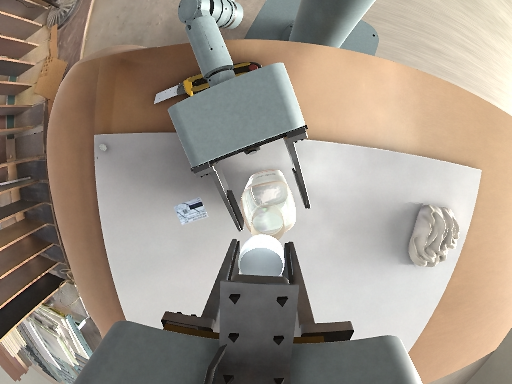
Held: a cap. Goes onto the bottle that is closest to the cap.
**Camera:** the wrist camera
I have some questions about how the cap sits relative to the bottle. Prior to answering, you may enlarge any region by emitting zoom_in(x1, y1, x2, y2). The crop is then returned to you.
zoom_in(210, 190, 310, 290)
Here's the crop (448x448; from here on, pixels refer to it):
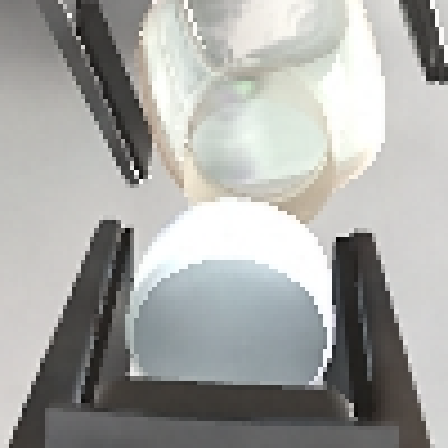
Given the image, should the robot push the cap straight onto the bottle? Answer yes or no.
No. Move the cap 4 mm to the right and 13 mm toward the viewer. Then push it straight on.
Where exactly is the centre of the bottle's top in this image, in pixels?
(258, 171)
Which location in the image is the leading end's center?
(233, 284)
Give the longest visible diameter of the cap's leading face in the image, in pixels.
191 px
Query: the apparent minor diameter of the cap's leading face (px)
163 px
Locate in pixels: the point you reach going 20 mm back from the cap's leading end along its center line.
(229, 340)
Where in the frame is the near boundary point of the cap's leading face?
(235, 199)
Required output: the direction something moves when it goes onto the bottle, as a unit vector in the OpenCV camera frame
[0.05, -0.24, 0.97]
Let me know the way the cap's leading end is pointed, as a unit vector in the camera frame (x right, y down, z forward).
[0.06, -0.25, 0.97]
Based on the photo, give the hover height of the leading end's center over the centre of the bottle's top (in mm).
27 mm
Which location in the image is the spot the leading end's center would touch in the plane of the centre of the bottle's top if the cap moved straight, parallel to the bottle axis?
(236, 225)
